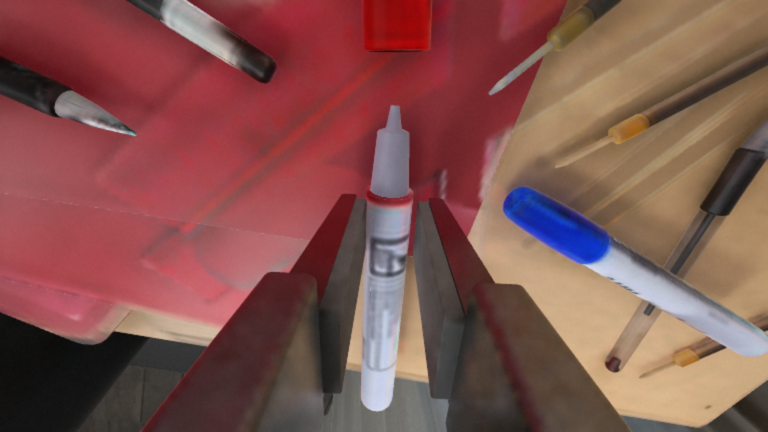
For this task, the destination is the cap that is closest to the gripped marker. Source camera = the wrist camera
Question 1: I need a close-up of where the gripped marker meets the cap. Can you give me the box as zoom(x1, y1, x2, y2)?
zoom(290, 20, 530, 260)
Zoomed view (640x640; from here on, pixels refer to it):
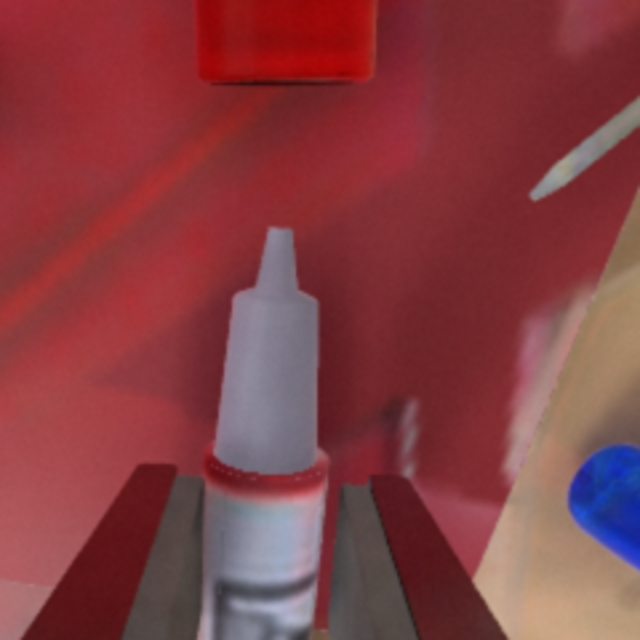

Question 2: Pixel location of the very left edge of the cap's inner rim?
(209, 83)

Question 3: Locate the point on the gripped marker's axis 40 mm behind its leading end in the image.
(254, 573)

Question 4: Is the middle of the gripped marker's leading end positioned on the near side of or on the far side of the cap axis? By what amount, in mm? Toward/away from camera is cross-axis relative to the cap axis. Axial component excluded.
Can't tell exactly from this view: probably between 21.0 mm to the near side and 9.0 mm to the far side. I'd look again from closer, or from another side.

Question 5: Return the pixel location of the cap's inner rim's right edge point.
(359, 82)

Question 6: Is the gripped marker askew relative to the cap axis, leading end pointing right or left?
right

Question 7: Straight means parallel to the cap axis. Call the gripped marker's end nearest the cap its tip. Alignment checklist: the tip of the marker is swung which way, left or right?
right

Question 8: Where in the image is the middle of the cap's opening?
(284, 83)

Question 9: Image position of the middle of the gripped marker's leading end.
(280, 228)

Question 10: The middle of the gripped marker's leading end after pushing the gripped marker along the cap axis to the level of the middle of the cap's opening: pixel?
(282, 83)

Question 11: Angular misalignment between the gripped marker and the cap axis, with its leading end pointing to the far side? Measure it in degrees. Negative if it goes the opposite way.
2

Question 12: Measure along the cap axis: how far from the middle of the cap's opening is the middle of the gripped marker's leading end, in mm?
12.8 mm

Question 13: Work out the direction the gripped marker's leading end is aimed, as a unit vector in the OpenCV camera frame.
[0.06, -0.90, -0.43]

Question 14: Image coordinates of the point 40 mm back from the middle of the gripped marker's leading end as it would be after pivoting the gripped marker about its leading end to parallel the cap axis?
(276, 569)
